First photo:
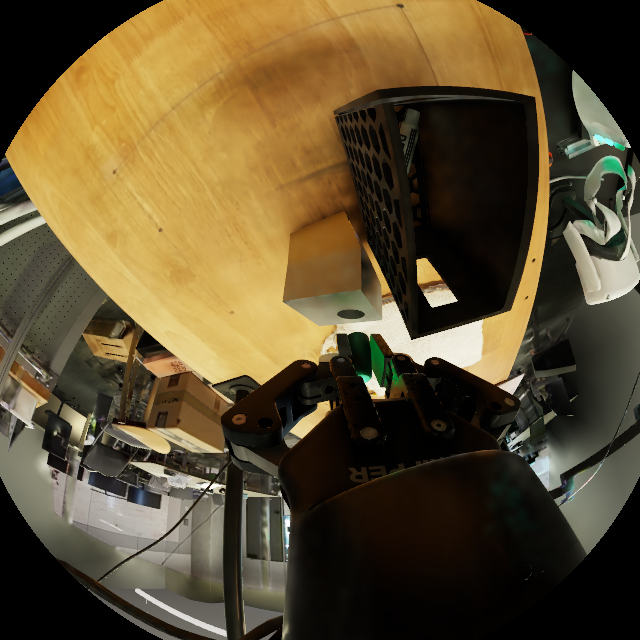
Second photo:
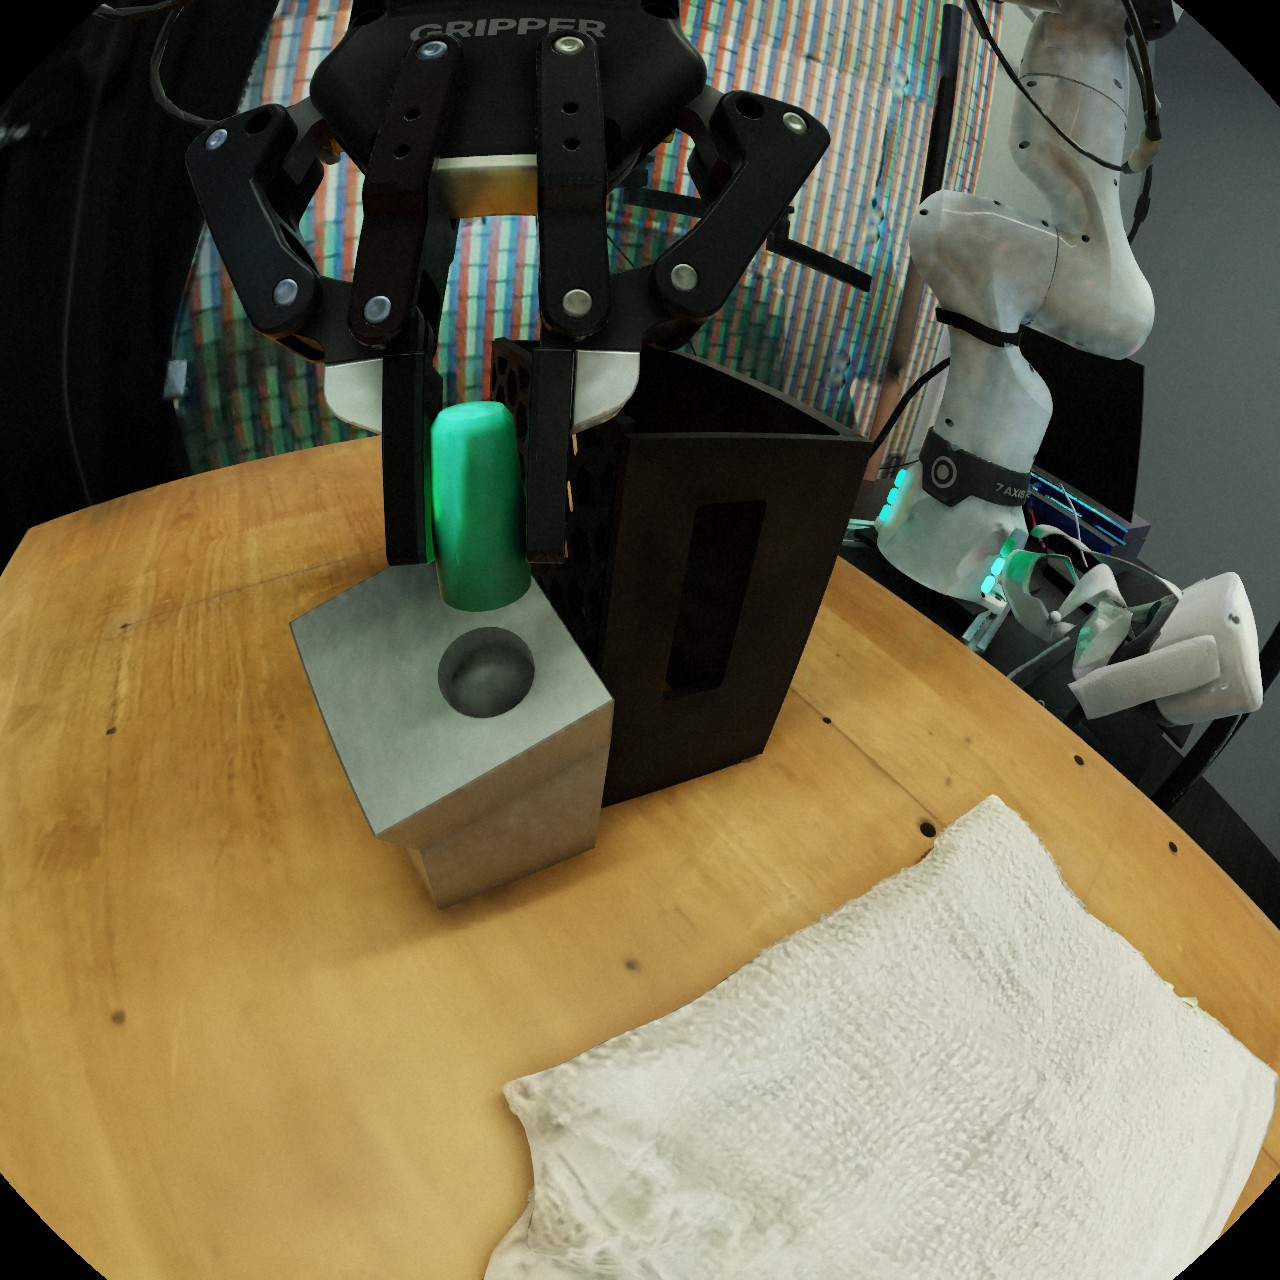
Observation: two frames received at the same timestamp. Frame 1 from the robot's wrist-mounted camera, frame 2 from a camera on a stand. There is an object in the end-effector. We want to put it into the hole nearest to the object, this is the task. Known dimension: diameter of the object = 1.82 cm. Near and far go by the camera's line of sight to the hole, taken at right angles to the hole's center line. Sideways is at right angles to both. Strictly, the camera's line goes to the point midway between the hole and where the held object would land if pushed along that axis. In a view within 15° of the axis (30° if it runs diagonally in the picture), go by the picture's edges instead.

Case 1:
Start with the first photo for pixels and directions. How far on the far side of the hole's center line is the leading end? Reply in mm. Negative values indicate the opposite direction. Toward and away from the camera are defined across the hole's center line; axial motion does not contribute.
-8
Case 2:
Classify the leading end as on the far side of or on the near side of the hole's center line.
near side
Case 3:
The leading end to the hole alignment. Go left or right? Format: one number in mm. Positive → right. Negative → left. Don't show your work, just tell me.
-5
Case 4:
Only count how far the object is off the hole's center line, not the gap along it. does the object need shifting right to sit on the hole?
no
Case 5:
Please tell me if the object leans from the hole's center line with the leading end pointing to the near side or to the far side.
far side
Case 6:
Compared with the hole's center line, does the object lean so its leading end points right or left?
left
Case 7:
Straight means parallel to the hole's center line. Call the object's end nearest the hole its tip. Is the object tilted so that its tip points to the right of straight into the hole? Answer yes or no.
no
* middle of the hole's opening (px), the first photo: (350, 314)
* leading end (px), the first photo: (357, 339)
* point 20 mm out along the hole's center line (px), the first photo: (350, 339)
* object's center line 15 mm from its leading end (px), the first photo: (358, 356)
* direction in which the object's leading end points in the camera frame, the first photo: [0.05, -0.70, 0.71]
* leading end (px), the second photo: (485, 584)
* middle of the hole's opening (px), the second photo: (485, 671)
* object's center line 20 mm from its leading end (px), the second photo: (471, 488)
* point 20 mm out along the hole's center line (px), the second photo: (467, 631)
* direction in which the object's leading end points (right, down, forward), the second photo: [-0.02, 0.78, 0.63]
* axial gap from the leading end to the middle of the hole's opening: 23 mm
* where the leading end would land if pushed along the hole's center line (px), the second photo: (502, 635)
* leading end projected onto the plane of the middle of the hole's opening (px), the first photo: (357, 310)
